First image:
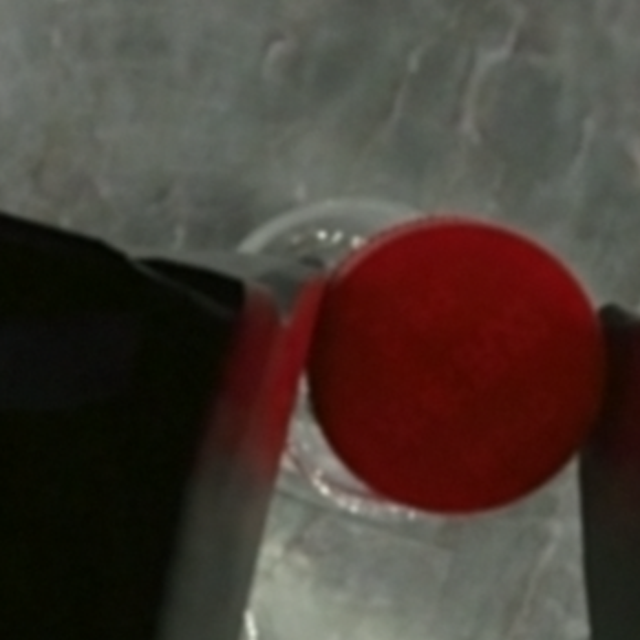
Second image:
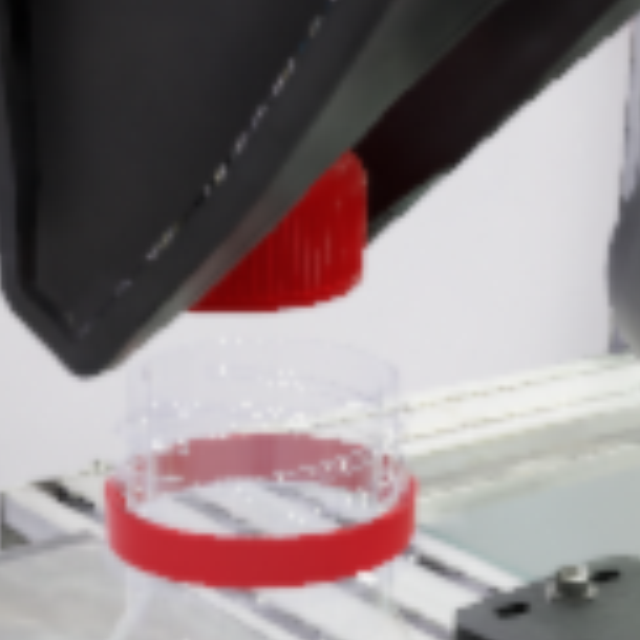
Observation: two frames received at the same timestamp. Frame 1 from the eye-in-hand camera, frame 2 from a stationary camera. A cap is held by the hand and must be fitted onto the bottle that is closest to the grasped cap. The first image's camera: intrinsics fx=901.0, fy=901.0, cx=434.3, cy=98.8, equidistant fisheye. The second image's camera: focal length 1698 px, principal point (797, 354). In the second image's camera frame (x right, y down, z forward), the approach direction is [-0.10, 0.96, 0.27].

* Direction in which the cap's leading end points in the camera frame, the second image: [-0.15, 0.94, 0.31]
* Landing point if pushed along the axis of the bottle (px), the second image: (206, 350)
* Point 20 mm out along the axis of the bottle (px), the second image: (270, 157)
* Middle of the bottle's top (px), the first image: (398, 416)
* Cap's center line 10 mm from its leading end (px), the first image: (460, 373)
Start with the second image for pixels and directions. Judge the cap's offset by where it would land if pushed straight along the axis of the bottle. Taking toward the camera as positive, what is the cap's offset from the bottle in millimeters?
-6.8 mm
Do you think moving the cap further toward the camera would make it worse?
No
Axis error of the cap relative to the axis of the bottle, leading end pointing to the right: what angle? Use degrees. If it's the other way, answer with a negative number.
-2
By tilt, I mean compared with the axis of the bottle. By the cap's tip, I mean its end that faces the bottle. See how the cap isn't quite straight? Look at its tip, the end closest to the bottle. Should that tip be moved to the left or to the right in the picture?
Right
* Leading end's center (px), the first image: (446, 355)
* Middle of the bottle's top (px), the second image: (266, 372)
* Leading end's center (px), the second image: (206, 264)
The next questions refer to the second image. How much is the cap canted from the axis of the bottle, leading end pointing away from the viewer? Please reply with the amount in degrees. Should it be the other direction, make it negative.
3
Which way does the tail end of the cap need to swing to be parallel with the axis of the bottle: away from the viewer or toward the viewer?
Away
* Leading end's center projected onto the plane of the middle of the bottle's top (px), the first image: (433, 347)
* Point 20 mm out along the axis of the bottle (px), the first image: (423, 455)
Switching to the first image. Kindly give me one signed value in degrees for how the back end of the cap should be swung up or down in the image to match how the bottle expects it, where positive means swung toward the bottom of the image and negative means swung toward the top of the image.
-3°
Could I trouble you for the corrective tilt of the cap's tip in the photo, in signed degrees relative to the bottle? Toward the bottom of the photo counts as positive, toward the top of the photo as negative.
+3°
